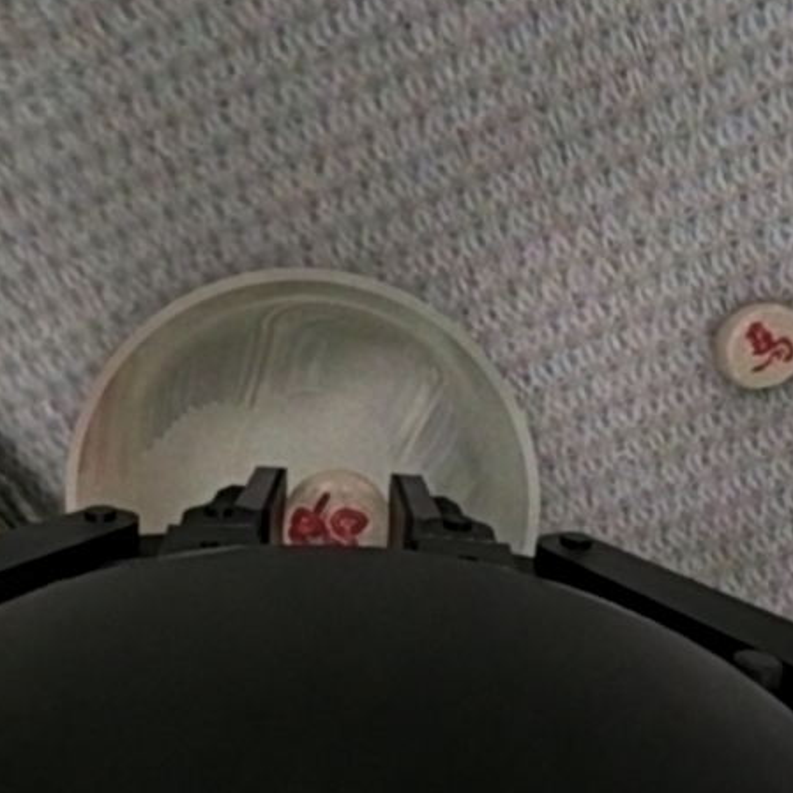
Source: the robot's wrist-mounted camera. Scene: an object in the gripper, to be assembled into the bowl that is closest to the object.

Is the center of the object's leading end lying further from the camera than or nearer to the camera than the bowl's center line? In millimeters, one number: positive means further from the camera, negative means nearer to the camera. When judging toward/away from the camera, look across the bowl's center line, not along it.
-6.3
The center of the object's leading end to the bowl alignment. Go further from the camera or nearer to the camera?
Further
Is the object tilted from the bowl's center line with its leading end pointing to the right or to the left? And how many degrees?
Left, 1 deg
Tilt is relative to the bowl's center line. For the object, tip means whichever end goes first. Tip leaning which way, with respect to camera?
Toward the camera.
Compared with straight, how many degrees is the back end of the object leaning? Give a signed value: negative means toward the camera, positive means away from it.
+4°
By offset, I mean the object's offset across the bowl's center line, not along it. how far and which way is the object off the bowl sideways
8.5 mm right
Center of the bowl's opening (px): (300, 516)
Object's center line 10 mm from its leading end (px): (335, 532)
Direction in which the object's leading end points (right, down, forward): [0.02, -0.35, 0.94]
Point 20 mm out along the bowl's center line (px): (295, 541)
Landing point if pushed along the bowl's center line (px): (337, 497)
